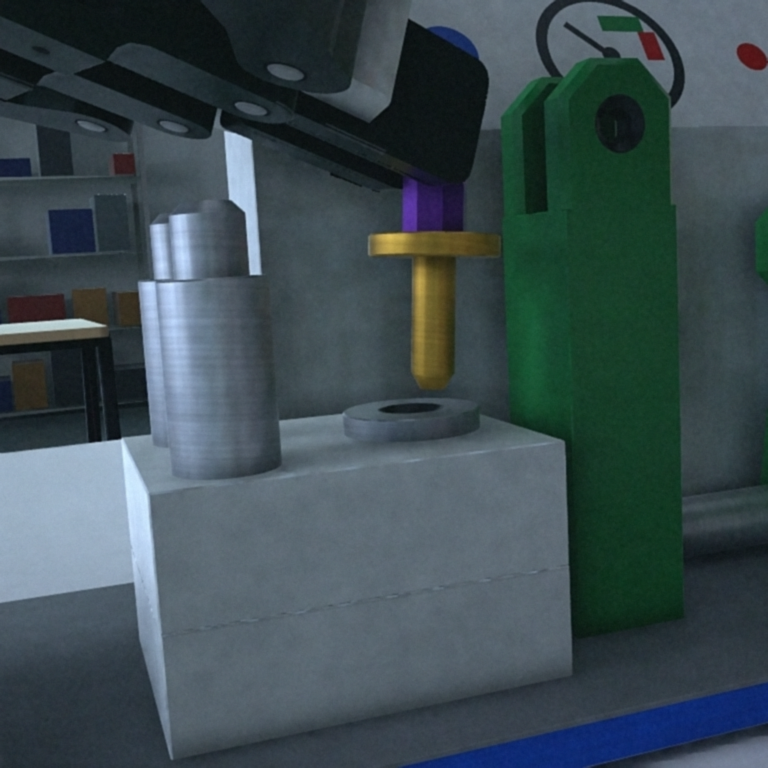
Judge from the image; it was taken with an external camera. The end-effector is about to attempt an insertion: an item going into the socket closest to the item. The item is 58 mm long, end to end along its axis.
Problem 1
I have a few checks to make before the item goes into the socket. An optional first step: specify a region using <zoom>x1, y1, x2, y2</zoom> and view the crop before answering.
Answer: <zoom>290, 210, 570, 490</zoom>
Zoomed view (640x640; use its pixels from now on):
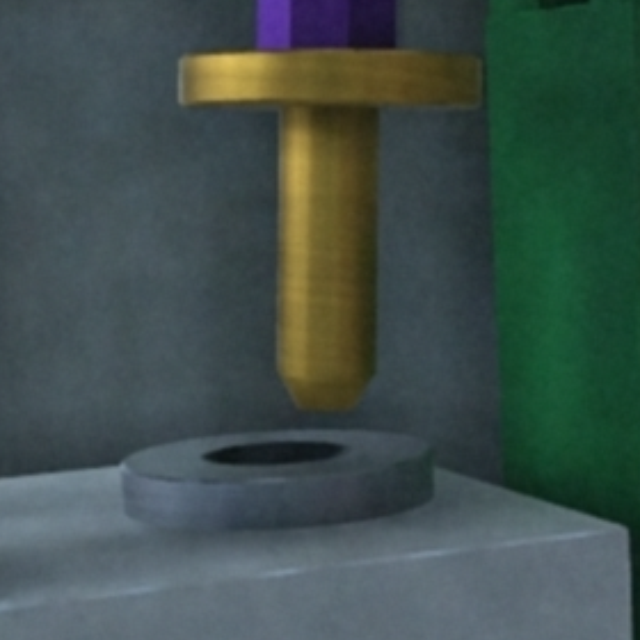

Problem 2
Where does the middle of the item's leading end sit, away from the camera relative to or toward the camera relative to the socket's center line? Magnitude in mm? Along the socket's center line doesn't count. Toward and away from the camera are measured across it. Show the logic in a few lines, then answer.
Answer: Lower end at [326, 407], socket at [275, 453]
Gap along the axis ≈ 4.3 mm
Pushed straight in, it lands at [328, 459]
Its miss has a component of 9.5 px toward the camera
Scale that way ≈ 1.89 px/mm
Offset = 9.5 / 1.89 = 5.0 mm
=> Toward, 5.0 mm

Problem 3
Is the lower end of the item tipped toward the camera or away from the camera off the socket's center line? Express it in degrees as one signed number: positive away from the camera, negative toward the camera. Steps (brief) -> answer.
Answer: If it were straight, the item would be seen about 82° from end-on
It's seen about 84° from end-on
Its top leans 84 - 82 = 2° away from the camera, so its lower end points toward the camera
=> -2

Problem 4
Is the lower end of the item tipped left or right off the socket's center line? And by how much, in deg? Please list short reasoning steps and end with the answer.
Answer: Lower end at [326, 407]
30 mm back along its center line: [330, 31]
If it were straight, that would be at [307, 31]
The difference has a component of 24.0 px right
At about 12.65 px/mm, that's 24.0 / 12.65 = 1.9 mm
Its top leans asin(1.9 / 30) = 4° that way, so its lower end points left
=> Left, 4°

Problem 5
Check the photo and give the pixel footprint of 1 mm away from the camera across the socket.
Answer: 1.8

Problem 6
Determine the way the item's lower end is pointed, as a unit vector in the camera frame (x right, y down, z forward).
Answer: [-0.01, 1.00, 0.10]

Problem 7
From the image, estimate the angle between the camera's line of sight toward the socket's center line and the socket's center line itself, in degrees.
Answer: 81°

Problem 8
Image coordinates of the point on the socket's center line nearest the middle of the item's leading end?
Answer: [273, 402]
